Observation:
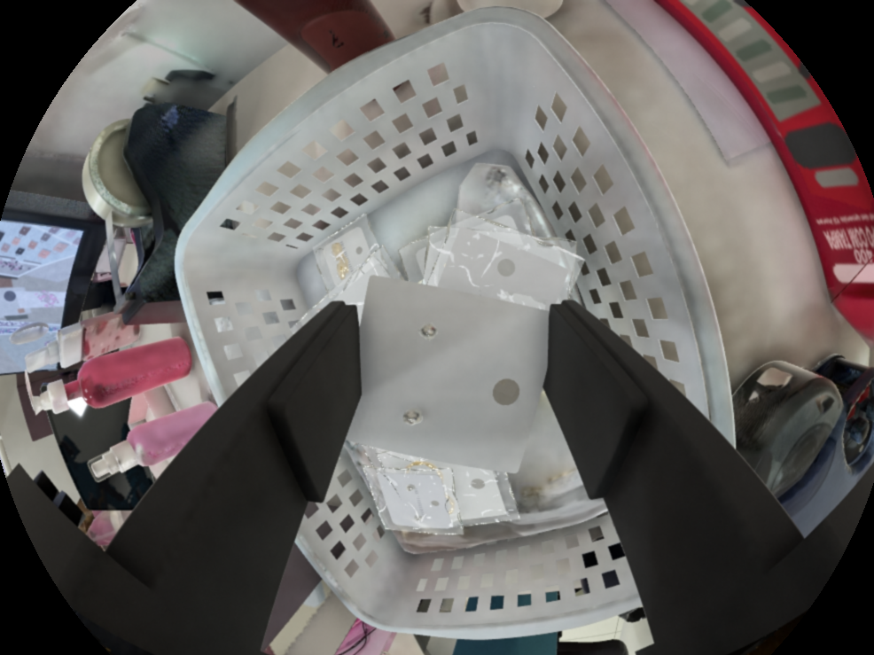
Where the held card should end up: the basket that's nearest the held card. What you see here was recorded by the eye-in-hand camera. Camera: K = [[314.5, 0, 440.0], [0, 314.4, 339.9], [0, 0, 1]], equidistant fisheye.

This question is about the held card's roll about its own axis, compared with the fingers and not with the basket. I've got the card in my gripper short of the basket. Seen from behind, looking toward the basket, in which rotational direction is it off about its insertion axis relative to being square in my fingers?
Clockwise
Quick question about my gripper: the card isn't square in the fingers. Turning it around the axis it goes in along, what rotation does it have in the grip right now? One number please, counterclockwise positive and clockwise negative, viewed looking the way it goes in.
-11.8°
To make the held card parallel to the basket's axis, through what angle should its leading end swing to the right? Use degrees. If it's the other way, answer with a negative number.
13.1
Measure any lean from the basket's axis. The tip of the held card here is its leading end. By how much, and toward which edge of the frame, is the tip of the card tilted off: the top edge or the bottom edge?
4.9° toward the bottom edge
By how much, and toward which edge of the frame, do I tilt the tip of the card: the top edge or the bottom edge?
4.9° toward the top edge
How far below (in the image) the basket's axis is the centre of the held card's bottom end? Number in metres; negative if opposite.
-0.0192
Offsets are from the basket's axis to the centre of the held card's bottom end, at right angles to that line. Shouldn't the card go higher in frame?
No
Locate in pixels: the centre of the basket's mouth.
(414, 424)
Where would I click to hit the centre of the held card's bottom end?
(447, 380)
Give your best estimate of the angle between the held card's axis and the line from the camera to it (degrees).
12.1 degrees
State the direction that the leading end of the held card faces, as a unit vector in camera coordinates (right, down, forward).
[0.03, -0.08, 1.00]
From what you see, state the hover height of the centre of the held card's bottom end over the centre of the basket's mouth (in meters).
0.0120 m
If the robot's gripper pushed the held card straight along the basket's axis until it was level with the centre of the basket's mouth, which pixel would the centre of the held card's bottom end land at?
(457, 368)
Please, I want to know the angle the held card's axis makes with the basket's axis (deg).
14.0 degrees
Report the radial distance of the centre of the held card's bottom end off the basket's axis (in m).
0.0235 m
